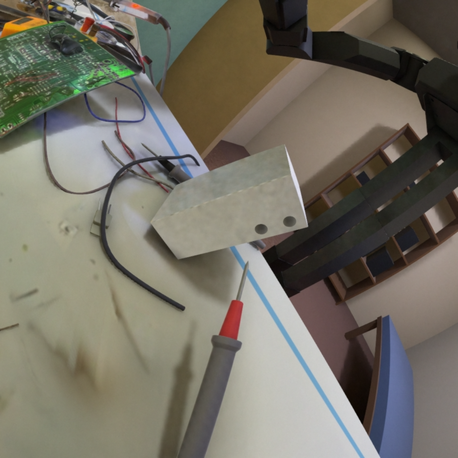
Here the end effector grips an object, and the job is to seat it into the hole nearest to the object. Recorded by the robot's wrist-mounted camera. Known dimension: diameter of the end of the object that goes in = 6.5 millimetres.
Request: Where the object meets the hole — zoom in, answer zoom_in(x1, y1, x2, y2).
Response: zoom_in(170, 220, 280, 330)
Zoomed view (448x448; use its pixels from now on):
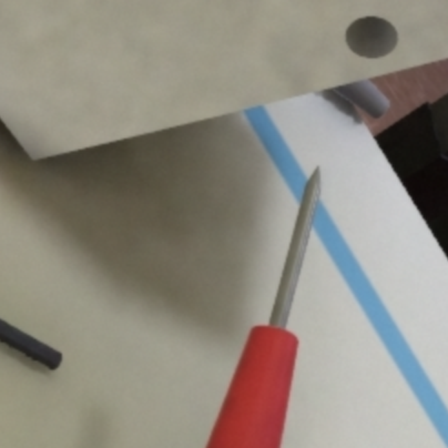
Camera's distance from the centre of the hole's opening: 13.3 cm
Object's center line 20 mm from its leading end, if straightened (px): (302, 295)

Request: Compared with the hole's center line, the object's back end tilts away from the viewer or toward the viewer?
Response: Away

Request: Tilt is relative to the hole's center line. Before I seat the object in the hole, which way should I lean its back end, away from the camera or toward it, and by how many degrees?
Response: Toward the camera, by 17.8 degrees.
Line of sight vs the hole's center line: 37.9°
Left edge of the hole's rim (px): (345, 35)
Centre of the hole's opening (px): (371, 37)

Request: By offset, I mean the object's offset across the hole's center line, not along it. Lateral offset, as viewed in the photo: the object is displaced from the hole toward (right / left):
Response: Left

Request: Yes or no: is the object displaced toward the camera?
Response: No
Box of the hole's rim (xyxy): [345, 16, 397, 58]
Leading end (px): (319, 164)
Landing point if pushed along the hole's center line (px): (333, 40)

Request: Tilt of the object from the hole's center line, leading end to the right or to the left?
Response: Right
